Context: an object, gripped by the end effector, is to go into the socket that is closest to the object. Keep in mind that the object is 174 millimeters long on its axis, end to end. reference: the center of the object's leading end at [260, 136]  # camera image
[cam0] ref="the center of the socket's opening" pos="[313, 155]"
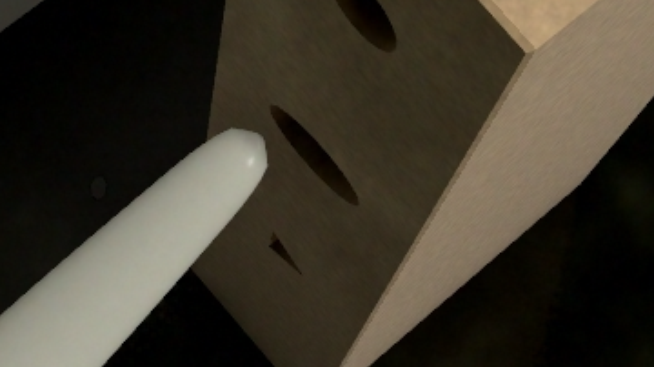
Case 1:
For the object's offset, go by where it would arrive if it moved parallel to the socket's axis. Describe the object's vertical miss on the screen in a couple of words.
Too far up
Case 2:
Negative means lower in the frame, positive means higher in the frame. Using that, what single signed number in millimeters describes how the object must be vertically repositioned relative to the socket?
-4.9 mm
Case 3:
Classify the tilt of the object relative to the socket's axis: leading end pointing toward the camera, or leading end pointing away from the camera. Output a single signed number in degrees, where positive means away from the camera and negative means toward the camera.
-27.1
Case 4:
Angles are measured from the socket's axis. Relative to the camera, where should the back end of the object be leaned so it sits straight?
Toward the camera
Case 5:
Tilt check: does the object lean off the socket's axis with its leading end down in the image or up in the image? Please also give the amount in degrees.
up, 7.4°
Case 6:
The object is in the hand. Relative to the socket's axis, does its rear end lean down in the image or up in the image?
down
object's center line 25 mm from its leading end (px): [86, 307]
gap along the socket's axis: 2.8 mm
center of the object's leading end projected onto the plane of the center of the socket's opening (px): [281, 120]
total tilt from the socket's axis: 28.0°
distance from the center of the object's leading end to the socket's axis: 5.1 mm
